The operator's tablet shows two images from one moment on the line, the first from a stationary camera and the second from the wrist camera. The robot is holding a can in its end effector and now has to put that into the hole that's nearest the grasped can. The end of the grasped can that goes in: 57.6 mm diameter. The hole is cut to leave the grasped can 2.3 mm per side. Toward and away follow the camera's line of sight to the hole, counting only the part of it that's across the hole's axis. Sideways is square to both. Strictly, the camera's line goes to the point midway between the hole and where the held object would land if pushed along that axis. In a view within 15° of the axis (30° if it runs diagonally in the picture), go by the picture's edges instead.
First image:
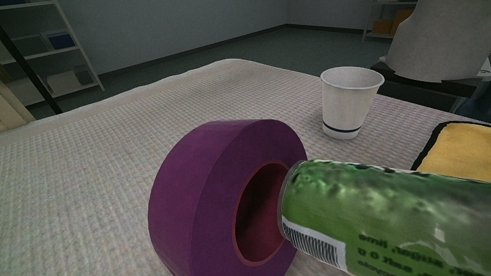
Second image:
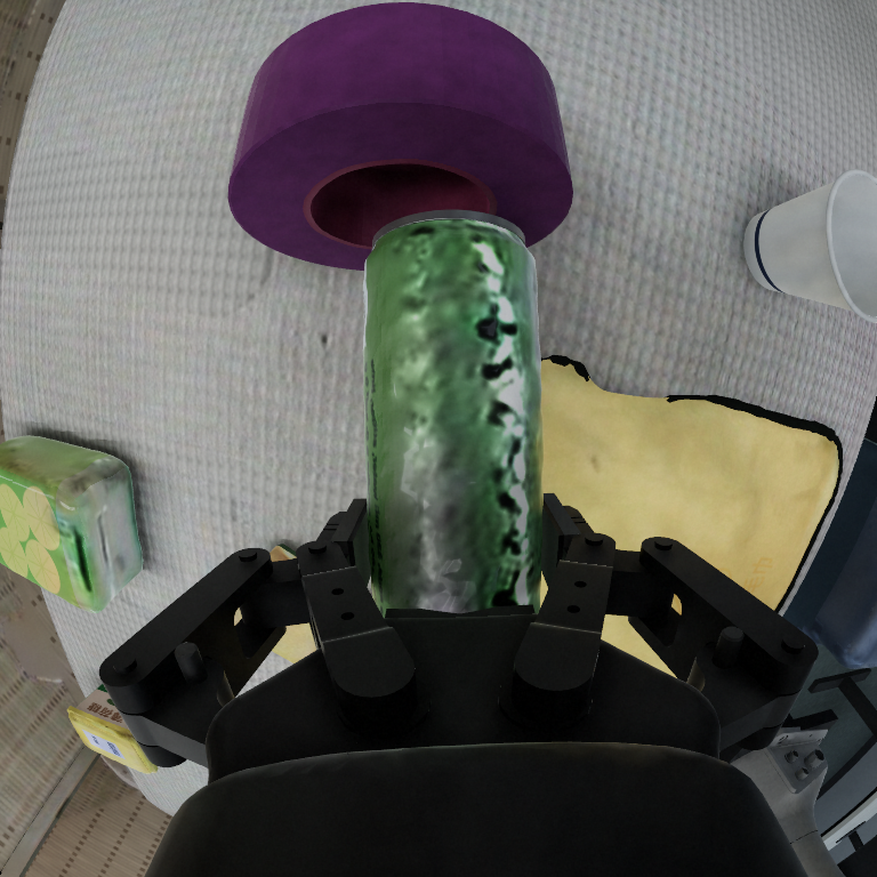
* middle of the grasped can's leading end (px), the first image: (298, 198)
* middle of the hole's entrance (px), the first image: (269, 210)
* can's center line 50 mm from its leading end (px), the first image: (391, 226)
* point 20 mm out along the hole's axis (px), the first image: (297, 221)
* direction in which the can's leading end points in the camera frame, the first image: [-0.74, -0.07, 0.67]
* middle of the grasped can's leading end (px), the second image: (448, 243)
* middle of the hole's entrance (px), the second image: (400, 213)
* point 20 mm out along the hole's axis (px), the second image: (399, 264)
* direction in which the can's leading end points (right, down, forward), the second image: [-0.02, -1.00, -0.03]
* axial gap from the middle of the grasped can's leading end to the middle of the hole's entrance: 12 mm
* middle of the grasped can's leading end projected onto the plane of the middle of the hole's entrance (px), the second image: (447, 212)
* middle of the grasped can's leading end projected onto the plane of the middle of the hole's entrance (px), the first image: (282, 194)
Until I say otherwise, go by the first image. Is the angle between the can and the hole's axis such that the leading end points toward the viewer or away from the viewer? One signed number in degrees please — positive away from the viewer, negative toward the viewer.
-1.2
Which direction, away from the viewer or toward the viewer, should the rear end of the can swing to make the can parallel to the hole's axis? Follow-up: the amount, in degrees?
toward, 1.2 degrees
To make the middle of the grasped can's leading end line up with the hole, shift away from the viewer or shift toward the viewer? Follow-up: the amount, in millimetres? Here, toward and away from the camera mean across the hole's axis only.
toward, 10 mm
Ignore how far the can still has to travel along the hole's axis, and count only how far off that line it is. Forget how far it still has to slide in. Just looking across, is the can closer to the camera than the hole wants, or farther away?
farther away
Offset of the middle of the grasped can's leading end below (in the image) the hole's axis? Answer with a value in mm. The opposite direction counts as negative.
-13
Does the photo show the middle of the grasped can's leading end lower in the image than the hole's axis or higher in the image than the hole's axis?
higher
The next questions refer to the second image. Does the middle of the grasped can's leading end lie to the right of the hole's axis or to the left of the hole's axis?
right
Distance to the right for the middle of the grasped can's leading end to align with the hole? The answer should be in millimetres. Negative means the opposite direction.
-17
